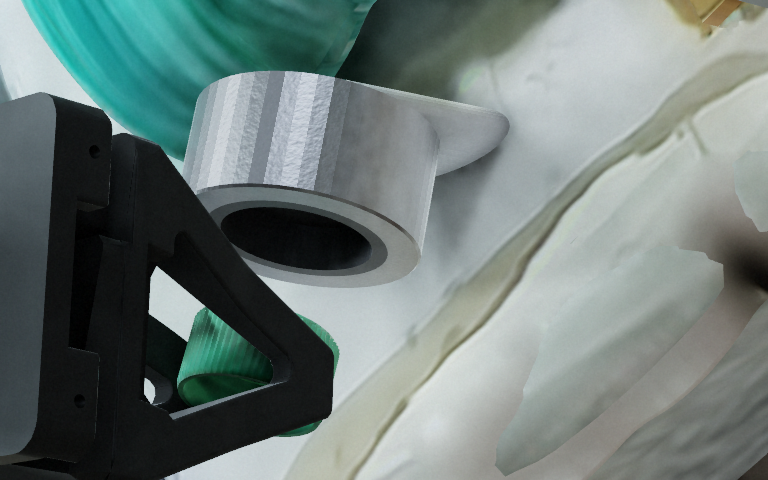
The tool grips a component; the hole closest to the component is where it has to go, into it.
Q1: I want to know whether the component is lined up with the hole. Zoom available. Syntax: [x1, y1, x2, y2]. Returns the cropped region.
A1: [150, 130, 500, 480]
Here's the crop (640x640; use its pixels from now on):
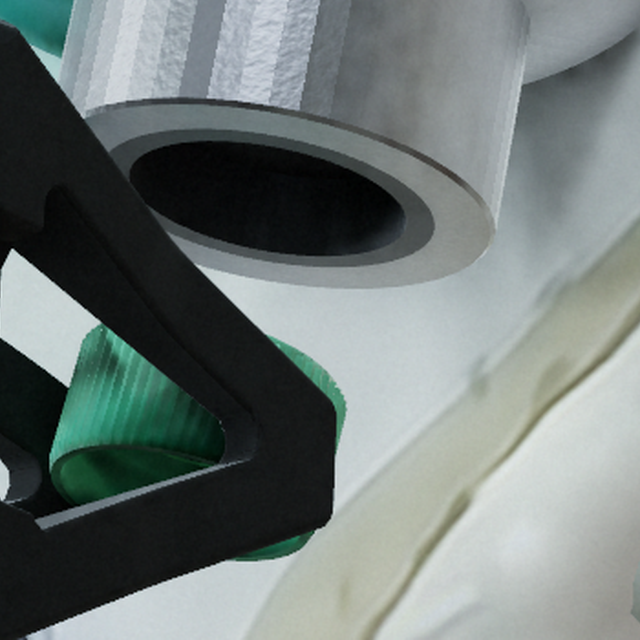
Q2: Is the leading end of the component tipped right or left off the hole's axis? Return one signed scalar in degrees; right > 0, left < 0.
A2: 4
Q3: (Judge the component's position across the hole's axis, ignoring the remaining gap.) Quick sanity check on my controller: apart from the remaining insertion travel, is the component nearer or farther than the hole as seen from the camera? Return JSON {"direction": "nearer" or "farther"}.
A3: {"direction": "nearer"}
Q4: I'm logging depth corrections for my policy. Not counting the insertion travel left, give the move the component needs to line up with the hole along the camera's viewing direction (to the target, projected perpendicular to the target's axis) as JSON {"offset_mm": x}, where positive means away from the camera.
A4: {"offset_mm": 2}
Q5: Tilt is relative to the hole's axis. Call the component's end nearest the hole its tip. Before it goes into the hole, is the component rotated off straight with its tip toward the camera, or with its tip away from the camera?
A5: It's rotated with its tip away from the camera.
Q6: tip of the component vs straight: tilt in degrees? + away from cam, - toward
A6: +3°
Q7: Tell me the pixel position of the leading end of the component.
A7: (216, 371)
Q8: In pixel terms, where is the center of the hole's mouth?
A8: (267, 200)
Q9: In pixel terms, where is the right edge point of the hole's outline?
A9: (406, 226)
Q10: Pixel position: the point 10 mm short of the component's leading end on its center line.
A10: (195, 449)
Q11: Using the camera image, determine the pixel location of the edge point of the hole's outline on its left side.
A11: (129, 173)
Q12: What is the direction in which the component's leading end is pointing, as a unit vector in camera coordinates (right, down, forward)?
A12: [0.22, -0.88, 0.43]
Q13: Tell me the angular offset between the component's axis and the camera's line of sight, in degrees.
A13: 67°
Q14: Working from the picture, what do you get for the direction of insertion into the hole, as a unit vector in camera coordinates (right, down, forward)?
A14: [0.17, -0.91, 0.37]
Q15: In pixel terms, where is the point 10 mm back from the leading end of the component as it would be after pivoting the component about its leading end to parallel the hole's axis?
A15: (200, 452)
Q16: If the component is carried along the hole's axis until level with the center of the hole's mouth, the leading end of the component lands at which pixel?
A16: (251, 190)
